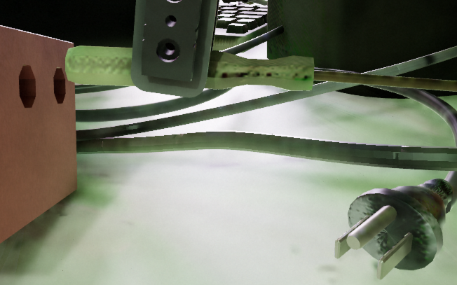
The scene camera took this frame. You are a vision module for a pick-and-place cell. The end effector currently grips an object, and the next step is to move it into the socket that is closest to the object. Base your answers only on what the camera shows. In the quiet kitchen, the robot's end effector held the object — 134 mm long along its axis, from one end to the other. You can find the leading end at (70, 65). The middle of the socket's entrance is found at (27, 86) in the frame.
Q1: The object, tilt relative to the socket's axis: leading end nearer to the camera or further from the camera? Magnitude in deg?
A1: Further, 0.9°

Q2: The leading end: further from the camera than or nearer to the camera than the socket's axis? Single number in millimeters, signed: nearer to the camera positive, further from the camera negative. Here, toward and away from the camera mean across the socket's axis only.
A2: -7.6

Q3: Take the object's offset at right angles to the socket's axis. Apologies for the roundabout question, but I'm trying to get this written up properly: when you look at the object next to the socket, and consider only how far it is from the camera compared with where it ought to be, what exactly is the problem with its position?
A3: It's too far from the camera

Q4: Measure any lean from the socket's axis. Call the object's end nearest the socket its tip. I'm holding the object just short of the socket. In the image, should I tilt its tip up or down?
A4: Down

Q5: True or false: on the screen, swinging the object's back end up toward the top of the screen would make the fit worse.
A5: False

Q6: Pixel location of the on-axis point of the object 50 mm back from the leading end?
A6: (227, 70)

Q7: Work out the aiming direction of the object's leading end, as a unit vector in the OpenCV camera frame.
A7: [-1.00, -0.04, 0.09]

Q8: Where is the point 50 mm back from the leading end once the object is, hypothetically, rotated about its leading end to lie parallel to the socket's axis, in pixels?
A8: (227, 63)

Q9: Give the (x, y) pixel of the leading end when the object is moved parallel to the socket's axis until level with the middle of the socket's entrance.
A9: (36, 65)

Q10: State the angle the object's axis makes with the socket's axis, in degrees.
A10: 2.5°
